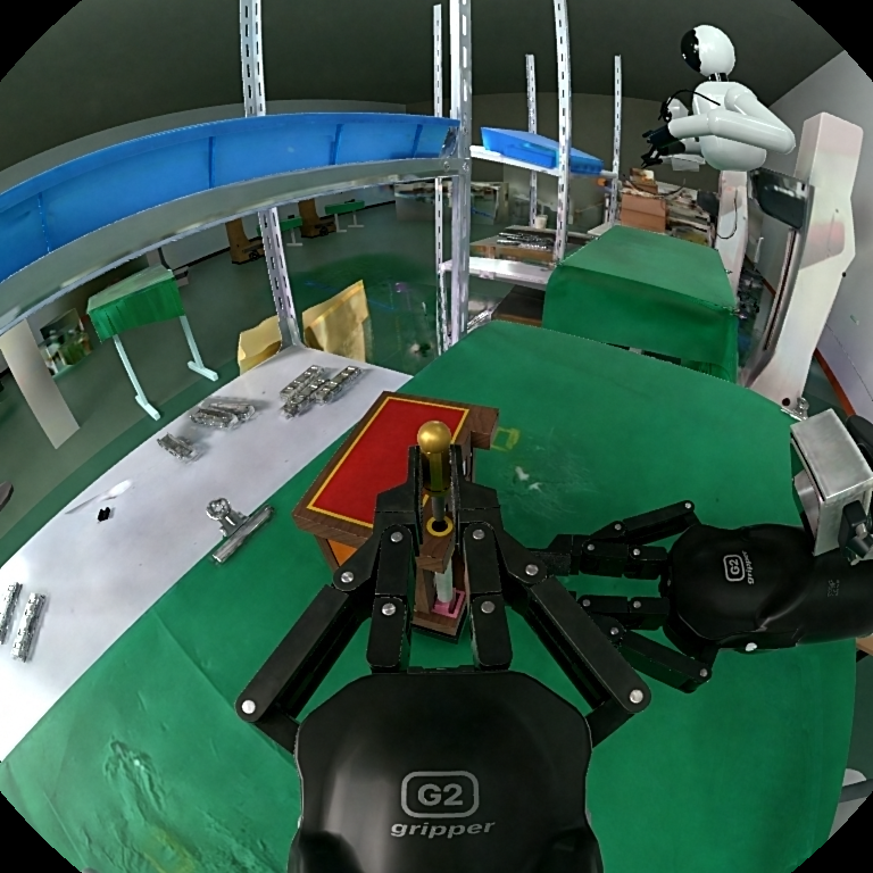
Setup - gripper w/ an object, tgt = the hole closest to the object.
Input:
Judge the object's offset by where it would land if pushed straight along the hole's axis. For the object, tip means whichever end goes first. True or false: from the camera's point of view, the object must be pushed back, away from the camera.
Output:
False
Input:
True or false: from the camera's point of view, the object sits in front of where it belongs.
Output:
False
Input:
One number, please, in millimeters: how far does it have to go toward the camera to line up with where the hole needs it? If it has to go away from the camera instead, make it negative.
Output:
+3.2 mm
